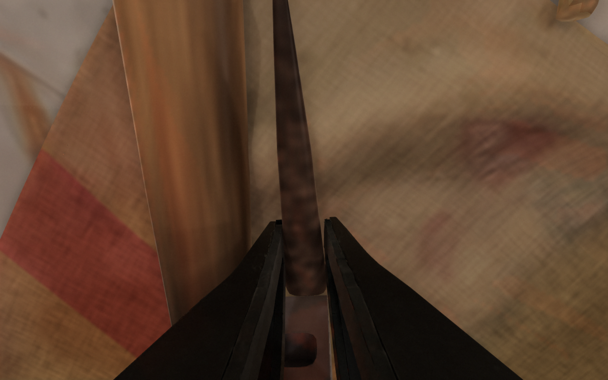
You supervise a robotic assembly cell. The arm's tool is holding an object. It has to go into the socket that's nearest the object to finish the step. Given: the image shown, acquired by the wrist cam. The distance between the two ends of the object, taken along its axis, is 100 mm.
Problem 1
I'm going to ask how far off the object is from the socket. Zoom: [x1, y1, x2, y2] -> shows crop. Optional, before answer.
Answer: [200, 80, 500, 380]
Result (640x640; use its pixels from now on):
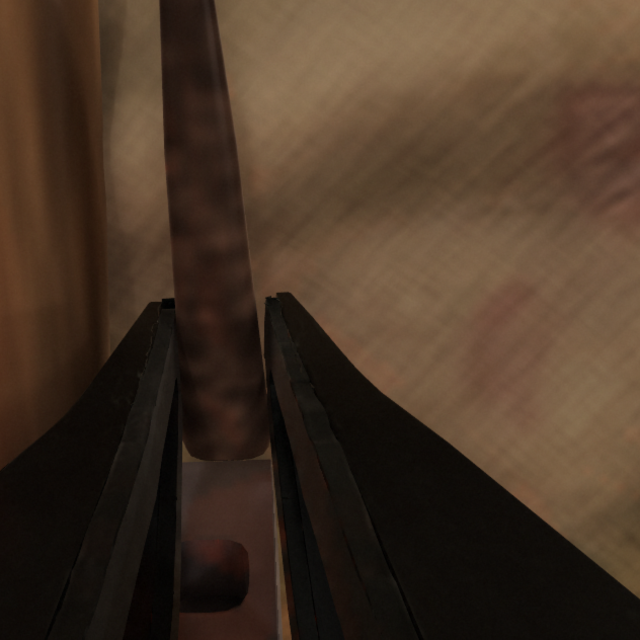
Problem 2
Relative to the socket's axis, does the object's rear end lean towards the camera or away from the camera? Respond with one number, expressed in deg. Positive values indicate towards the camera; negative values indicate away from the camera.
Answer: +8
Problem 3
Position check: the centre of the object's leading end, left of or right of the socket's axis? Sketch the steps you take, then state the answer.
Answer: Leading end at (228, 431), socket at (203, 573)
Gap along the axis ≈ 33.9 mm
Pushed straight in, it lands at (241, 575)
Its miss has a component of 38.0 px right
Scale that way ≈ 4.82 px/mm
Offset = 38.0 / 4.82 = 7.9 mm
Final answer: right
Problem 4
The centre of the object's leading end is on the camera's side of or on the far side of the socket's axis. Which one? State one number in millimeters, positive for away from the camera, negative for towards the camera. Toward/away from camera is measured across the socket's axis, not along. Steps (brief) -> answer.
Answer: Leading end at (228, 431), socket at (203, 573)
Gap along the axis ≈ 33.9 mm
Pushed straight in, it lands at (241, 575)
Its miss has a component of 8.2 px towards the camera
Scale that way ≈ 4.12 px/mm
Offset = 8.2 / 4.12 = 2.0 mm
Final answer: -2.0
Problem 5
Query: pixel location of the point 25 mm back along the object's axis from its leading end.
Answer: (217, 318)
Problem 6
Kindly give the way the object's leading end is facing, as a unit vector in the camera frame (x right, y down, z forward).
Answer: [0.08, 0.92, 0.37]
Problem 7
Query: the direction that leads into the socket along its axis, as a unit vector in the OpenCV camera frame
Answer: [0.09, 0.97, 0.24]
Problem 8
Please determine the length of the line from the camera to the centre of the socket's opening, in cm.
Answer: 13.1 cm
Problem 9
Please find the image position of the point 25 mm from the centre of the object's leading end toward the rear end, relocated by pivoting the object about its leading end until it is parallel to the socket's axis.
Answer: (216, 309)
